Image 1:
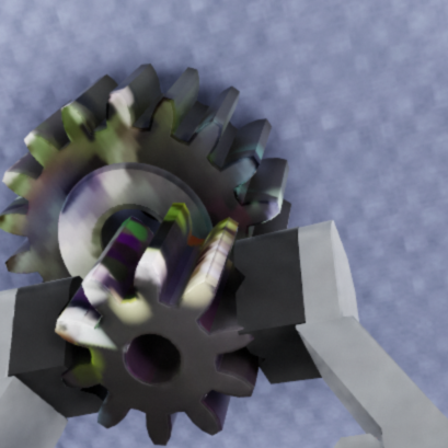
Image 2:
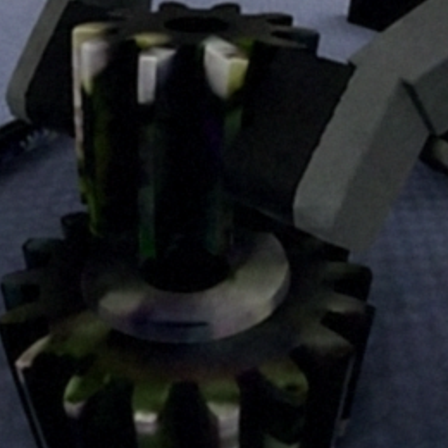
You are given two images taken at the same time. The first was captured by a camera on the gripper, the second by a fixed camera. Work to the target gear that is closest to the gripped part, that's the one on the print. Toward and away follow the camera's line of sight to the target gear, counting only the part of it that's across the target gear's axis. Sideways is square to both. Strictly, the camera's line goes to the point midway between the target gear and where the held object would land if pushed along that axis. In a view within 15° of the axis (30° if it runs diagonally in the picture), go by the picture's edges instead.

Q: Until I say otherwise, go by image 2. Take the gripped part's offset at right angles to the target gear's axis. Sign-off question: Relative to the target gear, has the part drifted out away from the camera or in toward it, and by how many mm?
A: Out away from the camera, 11 mm
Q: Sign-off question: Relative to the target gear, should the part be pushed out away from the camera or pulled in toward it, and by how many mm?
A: In toward the camera, 11 mm
